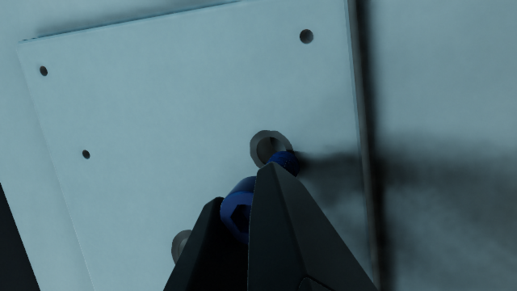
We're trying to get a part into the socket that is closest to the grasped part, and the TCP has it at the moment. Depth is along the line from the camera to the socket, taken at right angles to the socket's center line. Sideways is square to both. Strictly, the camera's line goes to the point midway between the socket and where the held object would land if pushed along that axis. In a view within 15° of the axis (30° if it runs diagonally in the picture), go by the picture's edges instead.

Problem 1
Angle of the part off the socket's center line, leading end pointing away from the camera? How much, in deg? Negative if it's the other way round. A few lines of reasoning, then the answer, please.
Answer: Leading end at (284, 164)
20 mm back along its center line: (259, 199)
If it were straight, that would be at (253, 198)
The difference has a component of 4.1 px nearer to the camera
At about 3.62 px/mm, that's 4.1 / 3.62 = 1.1 mm
Its tail end leans asin(1.1 / 20) = 3° that way, so its leading end points further from the camera
=> 3
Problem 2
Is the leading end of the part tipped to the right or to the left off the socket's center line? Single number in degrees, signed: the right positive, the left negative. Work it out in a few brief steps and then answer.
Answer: Leading end at (284, 164)
20 mm back along its center line: (259, 199)
If it were straight, that would be at (253, 198)
The difference has a component of 4.8 px to the right
At about 4.51 px/mm, that's 4.8 / 4.51 = 1.1 mm
Its tail end leans asin(1.1 / 20) = 3° that way, so its leading end points to the left
=> -3
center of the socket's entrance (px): (271, 152)
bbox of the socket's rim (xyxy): [256, 136, 286, 167]
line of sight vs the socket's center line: 31°
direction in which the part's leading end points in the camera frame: [0.33, -0.34, 0.88]
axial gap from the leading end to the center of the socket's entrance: 2.0 mm
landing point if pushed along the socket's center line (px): (287, 162)
